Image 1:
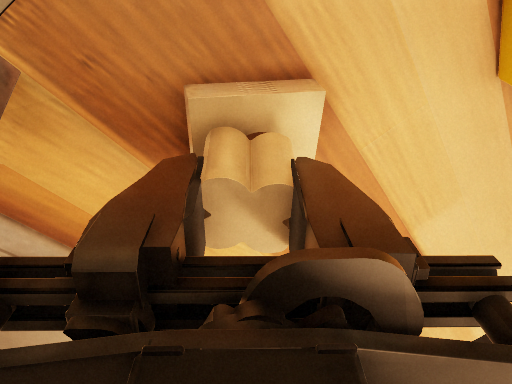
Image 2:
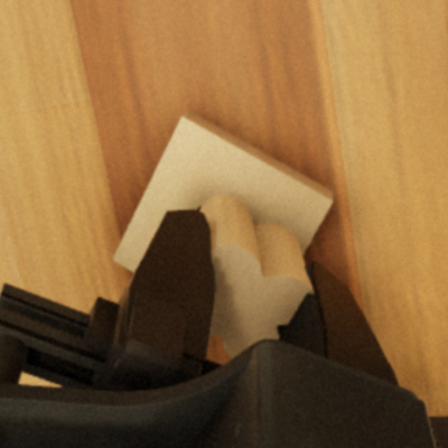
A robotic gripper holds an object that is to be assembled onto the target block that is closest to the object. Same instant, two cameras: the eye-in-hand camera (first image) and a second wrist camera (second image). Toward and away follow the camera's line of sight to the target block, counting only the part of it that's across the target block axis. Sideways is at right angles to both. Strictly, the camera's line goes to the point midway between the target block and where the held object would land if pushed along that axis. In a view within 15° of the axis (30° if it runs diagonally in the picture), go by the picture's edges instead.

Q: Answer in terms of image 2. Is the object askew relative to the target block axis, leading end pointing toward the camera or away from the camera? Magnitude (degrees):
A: Toward, 4°

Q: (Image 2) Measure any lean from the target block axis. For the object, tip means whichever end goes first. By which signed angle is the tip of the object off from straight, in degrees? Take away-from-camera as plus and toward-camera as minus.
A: -4°

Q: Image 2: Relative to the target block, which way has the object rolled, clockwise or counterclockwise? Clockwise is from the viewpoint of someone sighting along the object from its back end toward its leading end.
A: Clockwise

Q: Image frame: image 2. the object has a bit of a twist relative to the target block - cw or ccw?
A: cw

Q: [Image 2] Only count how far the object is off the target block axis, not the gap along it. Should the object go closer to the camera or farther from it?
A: Closer

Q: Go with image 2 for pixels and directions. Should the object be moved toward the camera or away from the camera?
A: toward the camera

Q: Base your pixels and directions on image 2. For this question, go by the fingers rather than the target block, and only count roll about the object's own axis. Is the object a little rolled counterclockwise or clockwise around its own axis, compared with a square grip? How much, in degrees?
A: Clockwise, 7°

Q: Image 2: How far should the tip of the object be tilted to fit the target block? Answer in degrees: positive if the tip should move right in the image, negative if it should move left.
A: +14°

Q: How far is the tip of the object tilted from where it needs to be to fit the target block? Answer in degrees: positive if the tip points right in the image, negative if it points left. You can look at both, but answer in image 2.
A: -14°

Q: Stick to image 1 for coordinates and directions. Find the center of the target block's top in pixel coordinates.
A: [257, 154]

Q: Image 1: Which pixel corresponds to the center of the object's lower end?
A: [246, 163]

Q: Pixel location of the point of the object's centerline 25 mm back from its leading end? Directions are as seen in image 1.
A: [247, 215]

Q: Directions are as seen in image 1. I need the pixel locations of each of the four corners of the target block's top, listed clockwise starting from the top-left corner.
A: [187, 99], [327, 86], [309, 194], [197, 213]

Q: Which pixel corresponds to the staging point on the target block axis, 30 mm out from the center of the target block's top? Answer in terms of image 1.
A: [288, 215]

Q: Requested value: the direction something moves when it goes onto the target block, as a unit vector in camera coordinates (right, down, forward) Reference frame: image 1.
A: [-0.27, -0.63, 0.73]

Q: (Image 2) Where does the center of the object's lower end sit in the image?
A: [233, 251]

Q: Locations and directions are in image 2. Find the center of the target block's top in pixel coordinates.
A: [218, 232]

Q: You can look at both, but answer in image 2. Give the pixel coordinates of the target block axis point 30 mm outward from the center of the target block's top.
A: [198, 272]

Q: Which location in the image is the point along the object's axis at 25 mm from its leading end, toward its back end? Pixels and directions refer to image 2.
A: [241, 304]

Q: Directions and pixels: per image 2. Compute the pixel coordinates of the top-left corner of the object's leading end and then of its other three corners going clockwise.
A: [215, 186], [306, 239], [250, 312], [160, 264]

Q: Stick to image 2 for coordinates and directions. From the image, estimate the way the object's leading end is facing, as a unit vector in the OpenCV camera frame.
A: [-0.03, -0.44, 0.90]

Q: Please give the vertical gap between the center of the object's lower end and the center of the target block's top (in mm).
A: 5 mm

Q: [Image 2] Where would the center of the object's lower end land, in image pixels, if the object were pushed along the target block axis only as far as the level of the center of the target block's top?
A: [236, 245]

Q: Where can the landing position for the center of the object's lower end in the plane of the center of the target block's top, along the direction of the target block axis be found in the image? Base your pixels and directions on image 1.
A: [242, 154]
